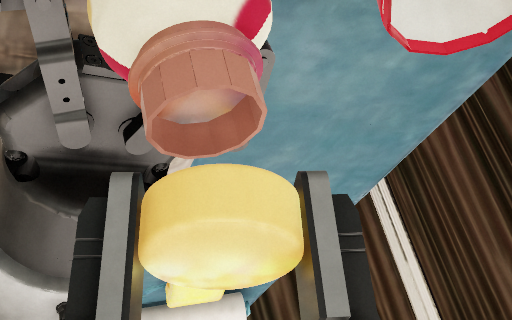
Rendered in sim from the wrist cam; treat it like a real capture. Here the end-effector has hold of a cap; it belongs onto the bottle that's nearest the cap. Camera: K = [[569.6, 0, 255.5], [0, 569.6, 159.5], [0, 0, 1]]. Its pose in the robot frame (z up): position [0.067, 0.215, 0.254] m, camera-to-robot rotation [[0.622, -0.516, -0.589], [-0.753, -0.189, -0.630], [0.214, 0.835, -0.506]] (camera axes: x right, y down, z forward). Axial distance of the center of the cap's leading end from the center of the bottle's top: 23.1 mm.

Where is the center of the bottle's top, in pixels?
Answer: (207, 125)

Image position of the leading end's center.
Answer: (222, 200)

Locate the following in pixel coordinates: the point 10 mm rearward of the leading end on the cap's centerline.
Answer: (223, 236)

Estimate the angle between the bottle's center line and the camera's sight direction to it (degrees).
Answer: 55 degrees

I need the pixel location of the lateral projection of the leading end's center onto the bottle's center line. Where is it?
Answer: (223, 200)

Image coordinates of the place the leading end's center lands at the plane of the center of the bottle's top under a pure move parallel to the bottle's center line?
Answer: (206, 125)

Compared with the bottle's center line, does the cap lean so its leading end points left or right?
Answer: Right

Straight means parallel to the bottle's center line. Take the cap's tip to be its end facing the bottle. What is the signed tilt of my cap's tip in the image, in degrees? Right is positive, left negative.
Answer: 9°

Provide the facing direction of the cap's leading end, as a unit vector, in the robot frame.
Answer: [0.08, -0.14, -0.99]

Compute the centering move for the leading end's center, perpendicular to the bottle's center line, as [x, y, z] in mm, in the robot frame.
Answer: [-0.2, -0.4, 0.0]

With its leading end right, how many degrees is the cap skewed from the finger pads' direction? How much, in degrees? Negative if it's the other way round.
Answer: 0

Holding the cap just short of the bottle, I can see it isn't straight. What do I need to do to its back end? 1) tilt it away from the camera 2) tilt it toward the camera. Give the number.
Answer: 1

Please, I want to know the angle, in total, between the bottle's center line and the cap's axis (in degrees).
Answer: 9 degrees
